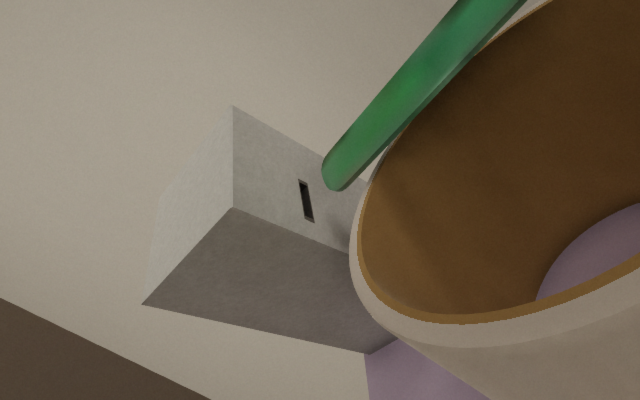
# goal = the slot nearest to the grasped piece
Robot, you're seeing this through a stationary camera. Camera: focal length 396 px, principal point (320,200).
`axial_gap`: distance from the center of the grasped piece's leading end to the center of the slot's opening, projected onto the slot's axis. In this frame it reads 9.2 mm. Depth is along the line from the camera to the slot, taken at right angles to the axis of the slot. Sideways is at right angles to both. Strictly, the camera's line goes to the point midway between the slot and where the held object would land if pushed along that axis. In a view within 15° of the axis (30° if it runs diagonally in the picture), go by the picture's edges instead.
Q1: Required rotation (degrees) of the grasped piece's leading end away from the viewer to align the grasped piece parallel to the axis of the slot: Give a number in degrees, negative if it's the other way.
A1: -5
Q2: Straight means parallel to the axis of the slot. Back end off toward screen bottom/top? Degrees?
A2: Toward screen top, 4°
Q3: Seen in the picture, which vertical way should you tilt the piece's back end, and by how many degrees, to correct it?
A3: Down, 4°
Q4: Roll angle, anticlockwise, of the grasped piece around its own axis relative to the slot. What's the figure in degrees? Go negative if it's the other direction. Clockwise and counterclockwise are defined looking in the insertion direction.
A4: 13
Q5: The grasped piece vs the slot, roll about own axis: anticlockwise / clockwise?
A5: Anticlockwise
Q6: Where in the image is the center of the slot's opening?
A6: (306,200)
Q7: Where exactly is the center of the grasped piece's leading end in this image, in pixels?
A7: (326,182)
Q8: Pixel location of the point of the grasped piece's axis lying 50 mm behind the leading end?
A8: (452,42)
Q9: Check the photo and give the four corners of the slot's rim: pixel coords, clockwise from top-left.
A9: (299,182), (307,186), (313,219), (304,215)
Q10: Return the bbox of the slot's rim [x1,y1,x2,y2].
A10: [299, 182, 313, 219]
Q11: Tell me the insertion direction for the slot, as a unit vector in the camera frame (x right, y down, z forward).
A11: [-0.65, 0.59, 0.48]
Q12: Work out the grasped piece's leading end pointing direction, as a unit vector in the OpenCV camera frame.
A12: [-0.57, 0.61, 0.55]
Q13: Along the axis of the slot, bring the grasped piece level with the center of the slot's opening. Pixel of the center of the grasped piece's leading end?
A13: (307,200)
